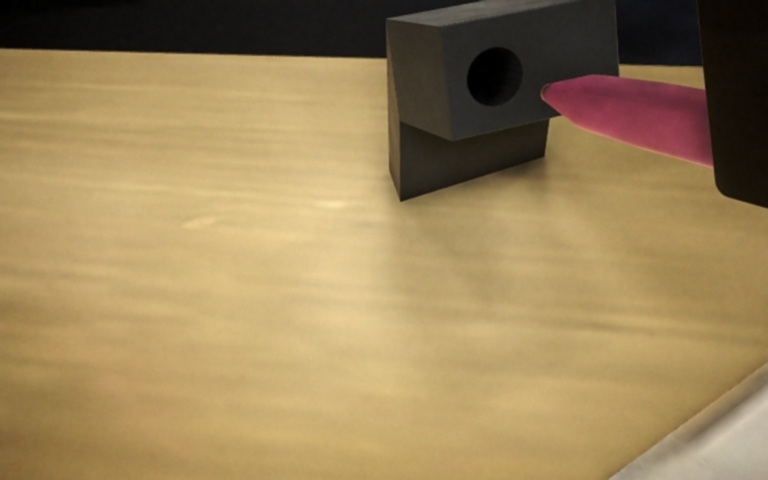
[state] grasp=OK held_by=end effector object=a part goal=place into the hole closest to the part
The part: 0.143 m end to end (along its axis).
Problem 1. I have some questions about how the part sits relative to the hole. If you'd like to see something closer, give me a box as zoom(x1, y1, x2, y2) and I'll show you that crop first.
zoom(430, 0, 700, 270)
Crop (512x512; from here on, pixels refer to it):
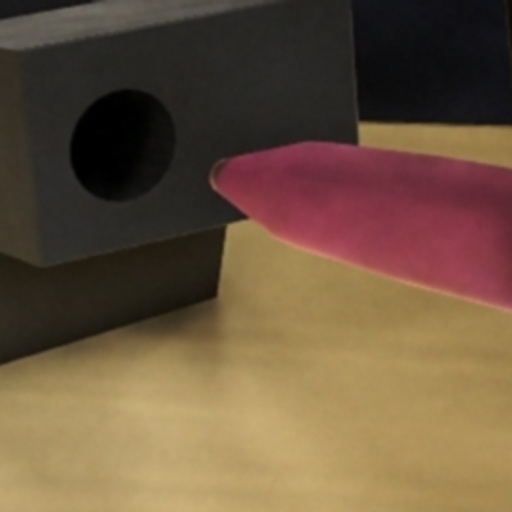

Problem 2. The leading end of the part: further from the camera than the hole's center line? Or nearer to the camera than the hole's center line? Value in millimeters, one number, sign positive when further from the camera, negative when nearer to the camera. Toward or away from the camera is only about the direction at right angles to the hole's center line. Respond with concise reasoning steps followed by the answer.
Leading end at [220, 174], hole at [123, 145]
Gap along the axis ≈ 20.2 mm
Pushed straight in, it lands at [120, 150]
Its miss has a component of 1.7 px nearer to the camera
Scale that way ≈ 8.54 px/mm
Offset = 1.7 / 8.54 = 0.2 mm
=> -0.2

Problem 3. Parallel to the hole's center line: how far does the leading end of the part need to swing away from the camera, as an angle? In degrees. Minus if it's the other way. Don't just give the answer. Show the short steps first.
If it were straight, the part would be seen about 31° from end-on
It's seen about 35° from end-on
Its tail end leans 35 - 31 = 4° further from the camera, so its leading end points nearer to the camera
=> 4

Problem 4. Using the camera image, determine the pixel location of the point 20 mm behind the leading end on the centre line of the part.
[354, 204]

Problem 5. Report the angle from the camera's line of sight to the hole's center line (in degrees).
28

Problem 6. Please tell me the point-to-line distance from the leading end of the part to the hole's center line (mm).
0.6
